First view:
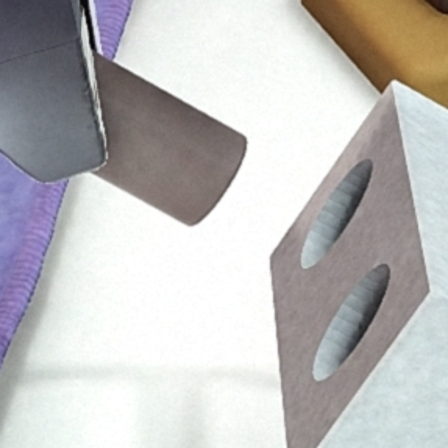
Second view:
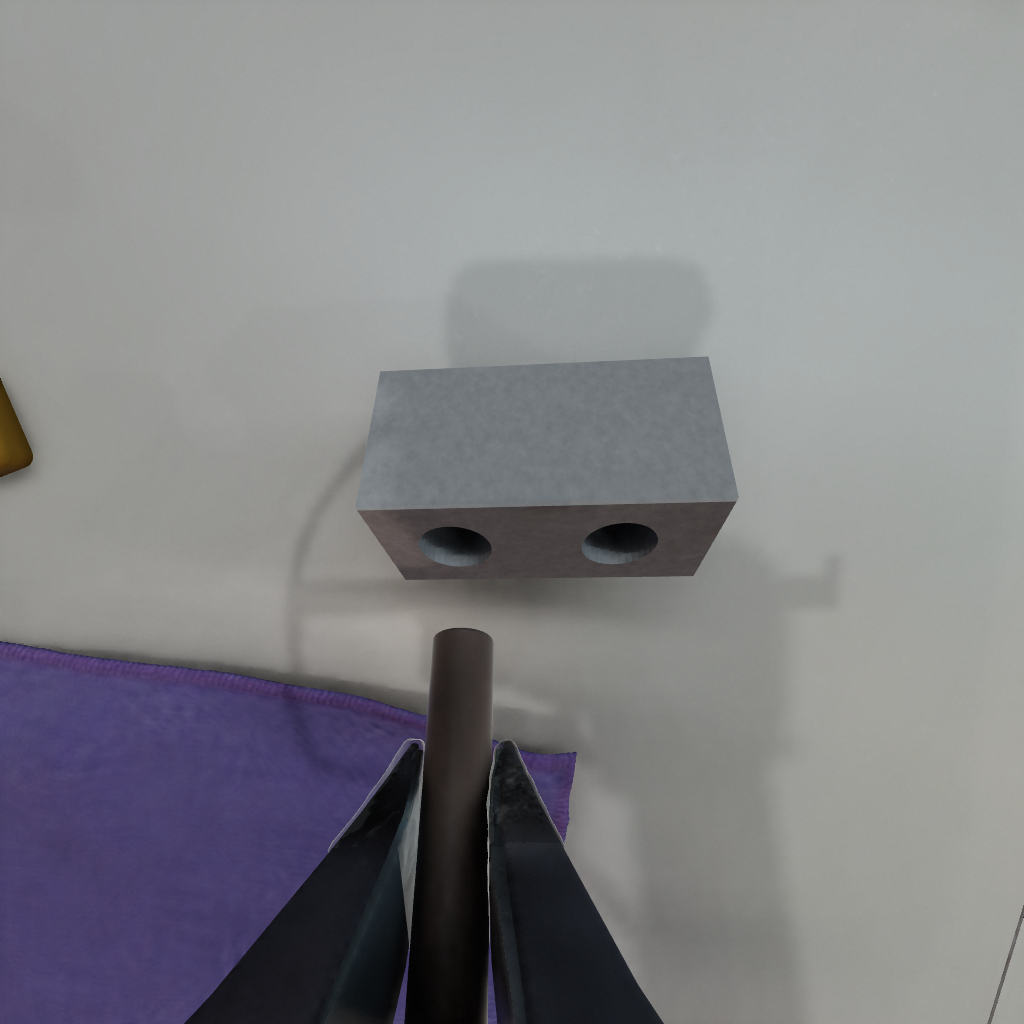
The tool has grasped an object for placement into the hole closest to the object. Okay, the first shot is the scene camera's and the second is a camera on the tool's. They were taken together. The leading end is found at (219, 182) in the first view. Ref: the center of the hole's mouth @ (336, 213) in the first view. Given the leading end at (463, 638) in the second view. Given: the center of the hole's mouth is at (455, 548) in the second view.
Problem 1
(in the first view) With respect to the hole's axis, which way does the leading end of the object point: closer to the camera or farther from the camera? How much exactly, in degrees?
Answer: Farther, 1°
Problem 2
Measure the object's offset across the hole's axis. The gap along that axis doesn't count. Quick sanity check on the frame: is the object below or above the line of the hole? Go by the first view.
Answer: Below
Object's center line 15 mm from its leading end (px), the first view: (132, 135)
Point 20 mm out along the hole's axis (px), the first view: (221, 150)
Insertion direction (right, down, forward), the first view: [0.84, 0.45, 0.29]
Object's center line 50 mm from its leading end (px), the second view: (450, 963)
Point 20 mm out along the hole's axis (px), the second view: (448, 643)
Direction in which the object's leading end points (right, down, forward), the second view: [0.00, -0.87, 0.49]
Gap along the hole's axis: 0.018 m
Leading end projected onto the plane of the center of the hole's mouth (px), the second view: (468, 555)
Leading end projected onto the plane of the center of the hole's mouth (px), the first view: (323, 239)
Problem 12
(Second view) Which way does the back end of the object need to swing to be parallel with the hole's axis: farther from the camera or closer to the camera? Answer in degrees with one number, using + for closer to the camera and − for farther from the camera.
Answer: -1
